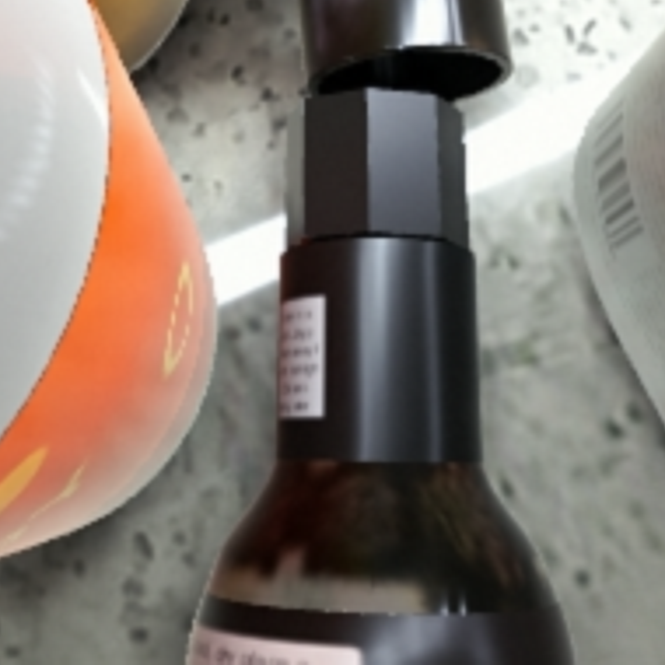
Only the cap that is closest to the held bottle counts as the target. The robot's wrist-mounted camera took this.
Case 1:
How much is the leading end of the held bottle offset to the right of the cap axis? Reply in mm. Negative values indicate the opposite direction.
-6

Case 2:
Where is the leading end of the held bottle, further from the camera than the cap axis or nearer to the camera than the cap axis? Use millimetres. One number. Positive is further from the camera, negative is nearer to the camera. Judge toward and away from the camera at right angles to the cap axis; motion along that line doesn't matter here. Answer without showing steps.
+2

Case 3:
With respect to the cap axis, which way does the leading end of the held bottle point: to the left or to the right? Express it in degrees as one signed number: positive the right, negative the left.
+5

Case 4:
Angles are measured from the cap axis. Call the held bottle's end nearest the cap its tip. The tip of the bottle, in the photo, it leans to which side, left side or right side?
right

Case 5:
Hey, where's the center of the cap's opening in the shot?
(408, 80)

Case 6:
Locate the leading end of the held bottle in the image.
(373, 115)

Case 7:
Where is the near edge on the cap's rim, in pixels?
(407, 52)

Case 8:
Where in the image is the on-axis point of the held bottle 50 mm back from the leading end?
(379, 448)

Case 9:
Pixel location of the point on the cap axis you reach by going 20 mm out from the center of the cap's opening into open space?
(423, 205)

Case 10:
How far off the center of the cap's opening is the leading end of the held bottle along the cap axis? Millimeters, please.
5 mm

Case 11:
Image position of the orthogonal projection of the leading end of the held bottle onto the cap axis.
(412, 109)

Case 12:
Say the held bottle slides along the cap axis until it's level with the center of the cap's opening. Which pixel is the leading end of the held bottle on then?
(370, 87)

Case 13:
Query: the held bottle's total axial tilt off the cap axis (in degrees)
5°
